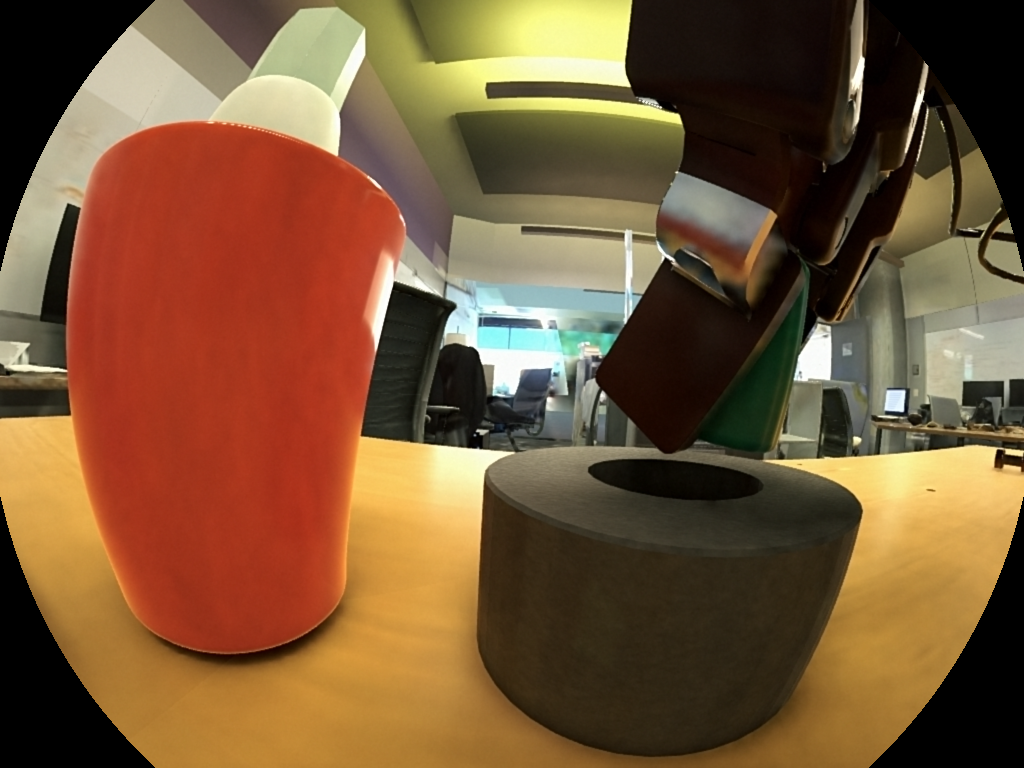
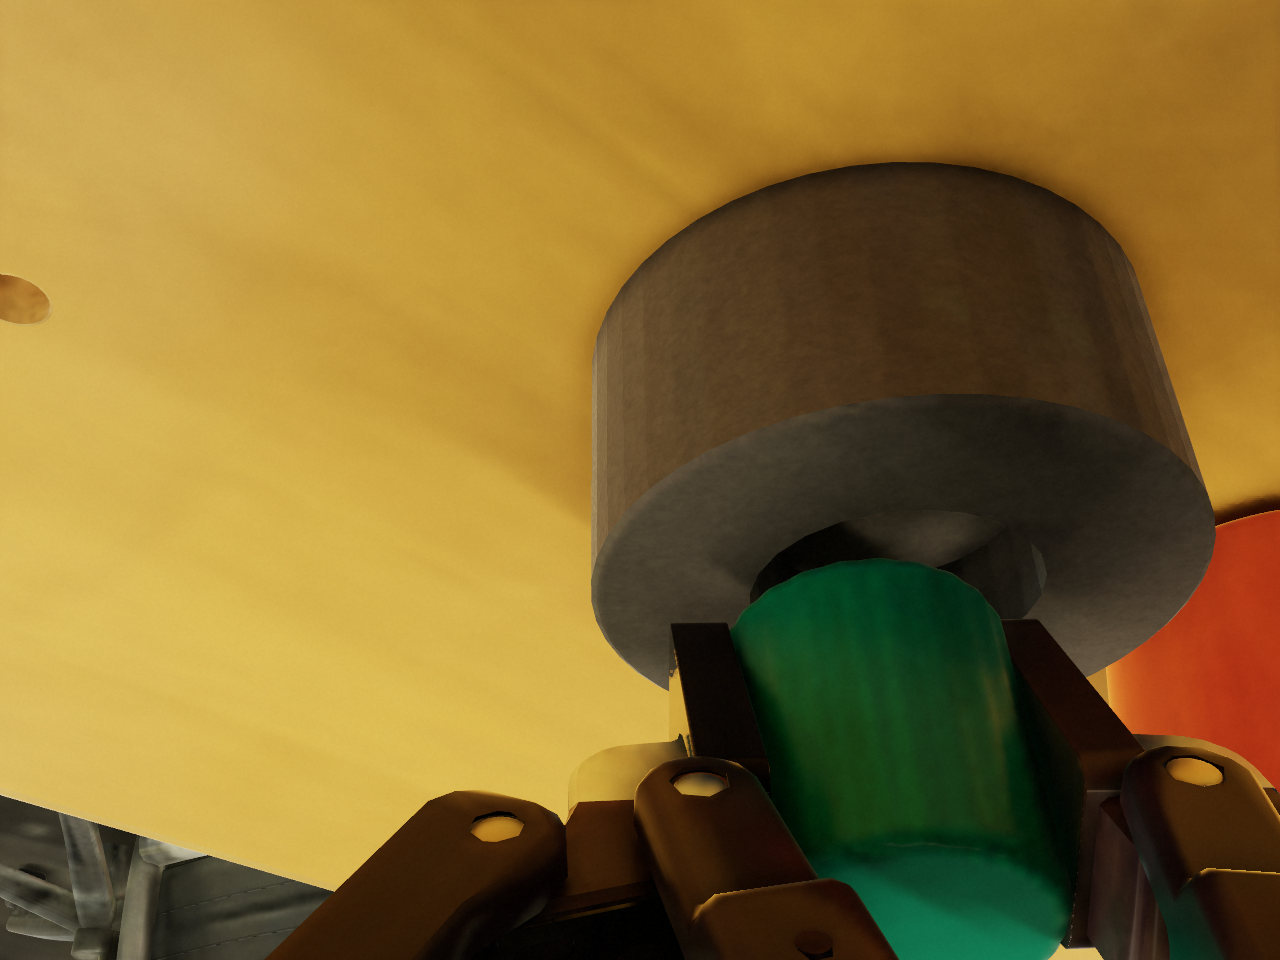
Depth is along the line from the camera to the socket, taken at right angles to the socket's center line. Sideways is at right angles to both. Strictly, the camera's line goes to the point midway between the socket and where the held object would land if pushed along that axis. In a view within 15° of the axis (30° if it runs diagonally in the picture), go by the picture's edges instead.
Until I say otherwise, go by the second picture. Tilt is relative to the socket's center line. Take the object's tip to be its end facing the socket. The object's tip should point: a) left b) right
b

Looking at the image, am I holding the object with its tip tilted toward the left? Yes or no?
Yes

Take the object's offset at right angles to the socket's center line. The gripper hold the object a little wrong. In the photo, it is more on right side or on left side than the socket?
Left side

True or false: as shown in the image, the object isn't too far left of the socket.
False

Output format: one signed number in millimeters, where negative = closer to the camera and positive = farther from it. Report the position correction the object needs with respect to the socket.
3

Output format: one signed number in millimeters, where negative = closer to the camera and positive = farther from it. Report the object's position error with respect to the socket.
-3

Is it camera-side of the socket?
Yes.

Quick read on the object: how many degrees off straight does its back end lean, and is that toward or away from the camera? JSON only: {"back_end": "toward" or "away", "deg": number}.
{"back_end": "toward", "deg": 13}

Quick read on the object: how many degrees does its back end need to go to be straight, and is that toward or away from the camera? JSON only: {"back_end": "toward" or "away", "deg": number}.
{"back_end": "away", "deg": 13}

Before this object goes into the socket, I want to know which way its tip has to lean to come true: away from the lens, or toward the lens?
Toward the lens
